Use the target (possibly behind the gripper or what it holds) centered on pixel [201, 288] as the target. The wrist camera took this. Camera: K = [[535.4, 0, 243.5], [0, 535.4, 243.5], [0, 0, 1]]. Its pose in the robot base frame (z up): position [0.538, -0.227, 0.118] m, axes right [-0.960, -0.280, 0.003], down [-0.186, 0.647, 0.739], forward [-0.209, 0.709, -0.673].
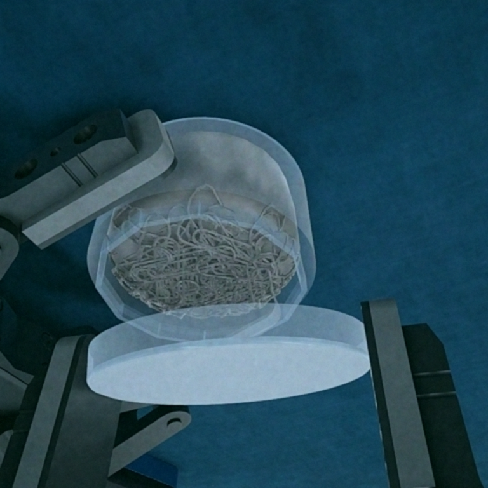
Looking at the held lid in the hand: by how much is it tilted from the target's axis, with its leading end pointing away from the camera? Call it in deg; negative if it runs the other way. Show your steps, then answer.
If it were straight, the held lid would be seen about 59° from end-on
It's seen about 76° from end-on
Its back end leans 76 - 59 = 17° further from the camera, so its leading end points nearer to the camera
Answer: -17

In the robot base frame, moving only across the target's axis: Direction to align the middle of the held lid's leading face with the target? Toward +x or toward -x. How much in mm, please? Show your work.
Move to the right ≈ -7.1 mm, along [-0.98, -0.22, 0.00]
Move further from the camera ≈ 5.7 mm, along [-0.22, 0.98, 0.00]
x: -7.1 × -0.98 + 5.7 × -0.22 = 5.7 mm
Answer: +x, 5.7 mm

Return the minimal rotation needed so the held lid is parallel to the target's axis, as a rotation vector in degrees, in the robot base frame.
[15, 8, 0]

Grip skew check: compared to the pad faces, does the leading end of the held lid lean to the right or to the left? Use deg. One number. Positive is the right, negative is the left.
-1

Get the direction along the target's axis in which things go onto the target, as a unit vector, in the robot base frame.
[0.00, 0.00, -1.00]

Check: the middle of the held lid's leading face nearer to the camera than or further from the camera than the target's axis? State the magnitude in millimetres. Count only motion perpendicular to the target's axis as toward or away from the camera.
nearer, 5.7 mm

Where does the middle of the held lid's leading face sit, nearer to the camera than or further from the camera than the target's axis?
nearer

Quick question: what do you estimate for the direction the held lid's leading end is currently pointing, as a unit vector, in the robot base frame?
[0.14, -0.26, -0.95]

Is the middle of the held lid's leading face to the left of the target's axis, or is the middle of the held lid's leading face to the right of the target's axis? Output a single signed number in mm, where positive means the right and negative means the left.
+7.1

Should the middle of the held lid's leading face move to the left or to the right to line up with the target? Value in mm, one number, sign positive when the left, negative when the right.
+7.1

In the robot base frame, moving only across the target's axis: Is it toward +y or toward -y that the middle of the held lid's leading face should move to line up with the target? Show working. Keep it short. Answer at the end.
Move to the right ≈ -7.1 mm, along [-0.98, -0.22, 0.00]
Move further from the camera ≈ 5.7 mm, along [-0.22, 0.98, 0.00]
y: -7.1 × -0.22 + 5.7 × 0.98 = 7.1 mm
Answer: +y

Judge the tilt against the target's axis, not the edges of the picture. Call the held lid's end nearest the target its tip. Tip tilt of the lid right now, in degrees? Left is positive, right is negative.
+5°

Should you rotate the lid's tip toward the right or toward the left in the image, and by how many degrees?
Toward the right, 5°
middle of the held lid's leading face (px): [229, 348]
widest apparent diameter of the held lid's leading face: 279 px
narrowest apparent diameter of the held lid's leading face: 73 px
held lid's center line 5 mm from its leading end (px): [230, 371]
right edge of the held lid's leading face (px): [362, 341]
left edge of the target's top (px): [94, 284]
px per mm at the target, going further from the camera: 2.4
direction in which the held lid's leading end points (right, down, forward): [-0.07, -0.90, 0.43]
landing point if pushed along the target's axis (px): [230, 275]
